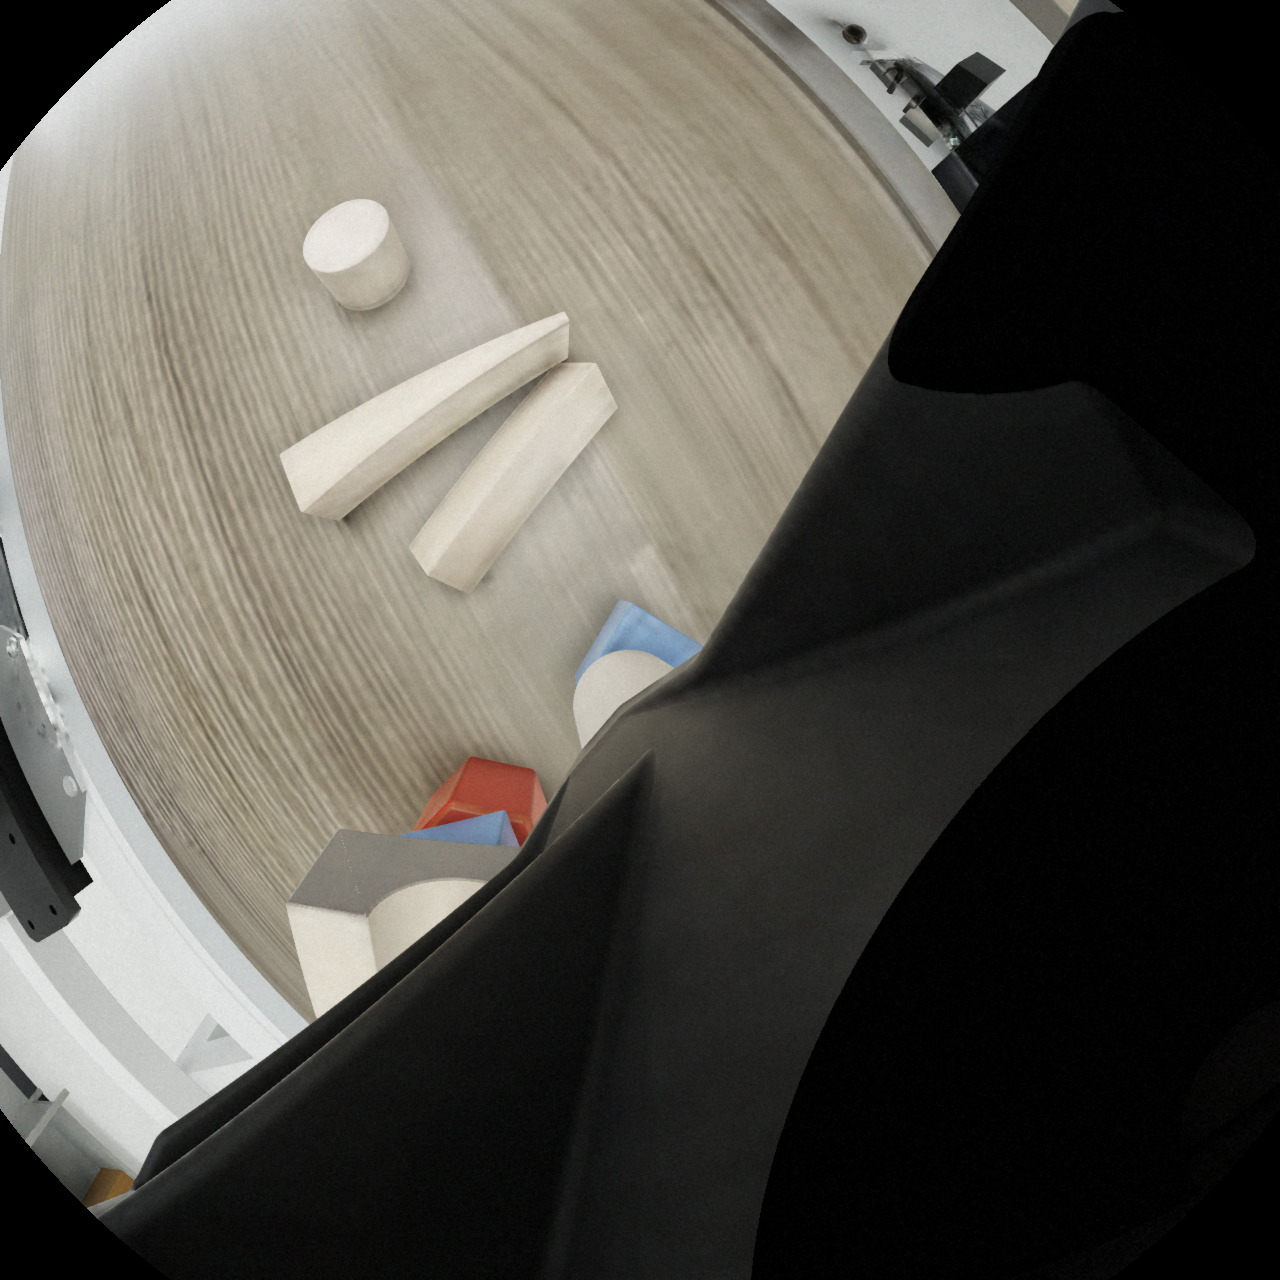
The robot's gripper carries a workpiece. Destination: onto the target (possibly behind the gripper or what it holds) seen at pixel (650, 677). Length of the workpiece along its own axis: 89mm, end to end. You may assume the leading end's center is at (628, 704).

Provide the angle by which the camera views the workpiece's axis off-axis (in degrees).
15
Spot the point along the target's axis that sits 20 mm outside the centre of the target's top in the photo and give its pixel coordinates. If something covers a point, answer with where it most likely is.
(665, 692)
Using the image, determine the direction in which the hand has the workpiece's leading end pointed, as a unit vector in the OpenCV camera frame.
[-0.17, -0.10, 0.98]
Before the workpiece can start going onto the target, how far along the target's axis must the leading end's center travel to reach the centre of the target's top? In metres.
Hard to tell from nearly end-on: about 0.0000 to 0.0070 m. A look from the side would help.
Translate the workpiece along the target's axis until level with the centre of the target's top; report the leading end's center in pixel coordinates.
(627, 702)
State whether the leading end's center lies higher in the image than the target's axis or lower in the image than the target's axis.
lower
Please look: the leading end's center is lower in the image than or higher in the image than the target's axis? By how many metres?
0.0068 m lower
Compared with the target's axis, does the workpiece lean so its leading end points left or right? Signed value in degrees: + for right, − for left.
-1
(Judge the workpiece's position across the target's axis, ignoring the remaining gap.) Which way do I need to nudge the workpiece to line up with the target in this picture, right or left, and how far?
Right, 6.3 mm
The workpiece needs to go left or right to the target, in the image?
Right
